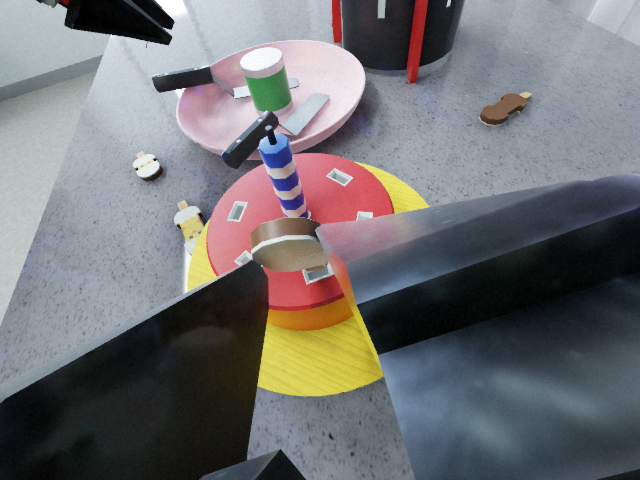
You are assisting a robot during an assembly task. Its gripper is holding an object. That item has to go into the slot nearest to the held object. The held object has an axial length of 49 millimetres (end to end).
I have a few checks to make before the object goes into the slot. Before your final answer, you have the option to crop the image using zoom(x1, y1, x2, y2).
zoom(260, 220, 360, 320)
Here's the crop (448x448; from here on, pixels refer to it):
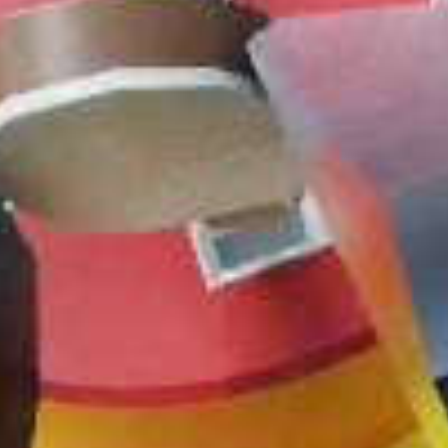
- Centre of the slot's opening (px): (260, 234)
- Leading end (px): (260, 216)
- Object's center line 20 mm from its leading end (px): (195, 164)
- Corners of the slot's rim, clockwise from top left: (199, 229), (303, 192), (321, 238), (215, 276)
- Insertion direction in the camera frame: [0.12, 0.53, 0.84]
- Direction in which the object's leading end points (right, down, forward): [0.28, 0.33, 0.90]
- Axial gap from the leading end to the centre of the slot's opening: 3 mm
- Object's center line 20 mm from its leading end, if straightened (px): (231, 119)
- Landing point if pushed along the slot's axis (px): (263, 228)
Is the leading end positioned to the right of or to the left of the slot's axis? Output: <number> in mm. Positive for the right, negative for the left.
1
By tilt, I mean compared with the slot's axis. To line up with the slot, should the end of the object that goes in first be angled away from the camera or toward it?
toward
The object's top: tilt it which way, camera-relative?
Away from the camera.
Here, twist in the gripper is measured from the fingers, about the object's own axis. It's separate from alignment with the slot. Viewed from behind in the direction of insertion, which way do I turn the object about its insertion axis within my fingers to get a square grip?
Anticlockwise
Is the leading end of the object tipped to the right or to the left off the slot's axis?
Right
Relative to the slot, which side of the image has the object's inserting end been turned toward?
Right
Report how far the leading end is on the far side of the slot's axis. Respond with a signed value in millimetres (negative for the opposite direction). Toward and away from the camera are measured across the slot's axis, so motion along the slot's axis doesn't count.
1
